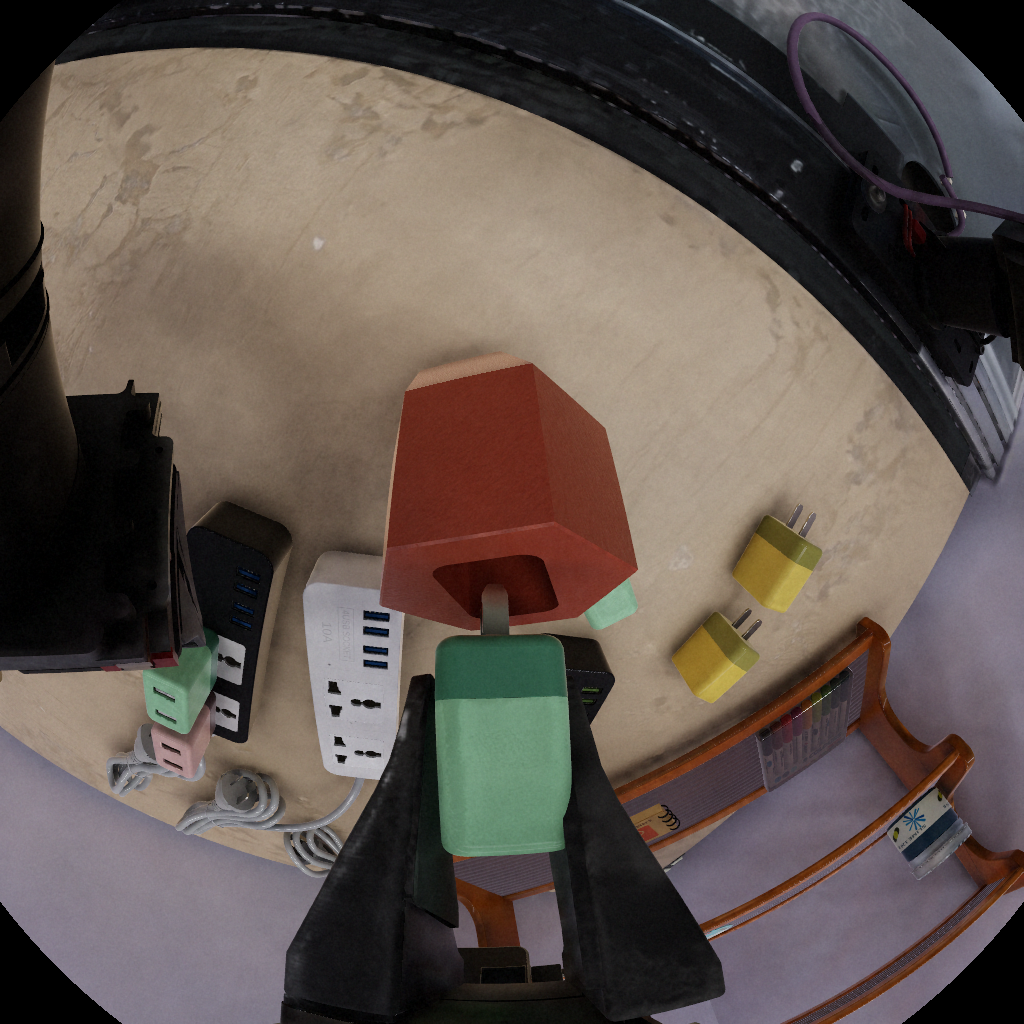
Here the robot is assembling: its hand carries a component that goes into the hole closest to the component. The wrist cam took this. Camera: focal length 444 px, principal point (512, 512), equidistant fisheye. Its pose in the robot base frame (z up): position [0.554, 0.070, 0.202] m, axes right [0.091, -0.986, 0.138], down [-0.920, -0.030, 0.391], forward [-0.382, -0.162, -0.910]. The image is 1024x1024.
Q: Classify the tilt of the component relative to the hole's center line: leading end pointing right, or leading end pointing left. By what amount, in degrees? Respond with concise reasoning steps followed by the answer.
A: Leading end at (492, 593)
50 mm back along its center line: (500, 792)
If it were straight, that would be at (503, 792)
The difference has a component of 3.4 px left
At about 4.4 px/mm, that's 3.4 / 4.4 = 0.8 mm
Its tail end leans asin(0.8 / 50) = 1° that way, so its leading end points right
Answer: Right, 1°
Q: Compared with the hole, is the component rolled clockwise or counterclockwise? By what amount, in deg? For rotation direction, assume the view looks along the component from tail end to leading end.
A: Clockwise, 18°
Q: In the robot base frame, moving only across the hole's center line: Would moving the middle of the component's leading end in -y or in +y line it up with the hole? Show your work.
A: Move right ≈ 2.4 mm, along [0.12, -0.99, 0.08]
Move away from the camera ≈ 6.6 mm, along [-0.81, -0.14, -0.56]
y: 2.4 × -0.99 + 6.6 × -0.14 = -3.3 mm
Answer: -y
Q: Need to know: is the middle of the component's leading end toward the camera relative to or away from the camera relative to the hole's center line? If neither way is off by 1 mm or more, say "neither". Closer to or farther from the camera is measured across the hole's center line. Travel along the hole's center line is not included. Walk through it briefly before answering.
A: Leading end at (492, 593), hole at (501, 592)
Gap along the axis ≈ 2.9 mm
Pushed straight in, it lands at (492, 583)
Its miss has a component of 9.3 px toward the camera
Scale that way ≈ 1.41 px/mm
Offset = 9.3 / 1.41 = 6.6 mm
Answer: Toward
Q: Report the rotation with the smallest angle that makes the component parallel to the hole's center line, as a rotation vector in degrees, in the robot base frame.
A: [1, 1, 0]
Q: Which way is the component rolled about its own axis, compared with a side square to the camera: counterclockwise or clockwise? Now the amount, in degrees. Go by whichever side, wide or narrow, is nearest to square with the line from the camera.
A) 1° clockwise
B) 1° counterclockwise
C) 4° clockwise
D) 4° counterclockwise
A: C
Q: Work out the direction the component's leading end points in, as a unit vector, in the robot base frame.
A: [0.59, -0.01, -0.81]
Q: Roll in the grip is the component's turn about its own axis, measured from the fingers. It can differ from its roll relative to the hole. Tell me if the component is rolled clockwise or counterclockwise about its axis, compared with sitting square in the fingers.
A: Clockwise
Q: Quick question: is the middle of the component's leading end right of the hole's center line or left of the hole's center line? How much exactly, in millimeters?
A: Left, 2.4 mm
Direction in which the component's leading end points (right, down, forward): [-0.05, -0.86, 0.52]
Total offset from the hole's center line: 7.0 mm
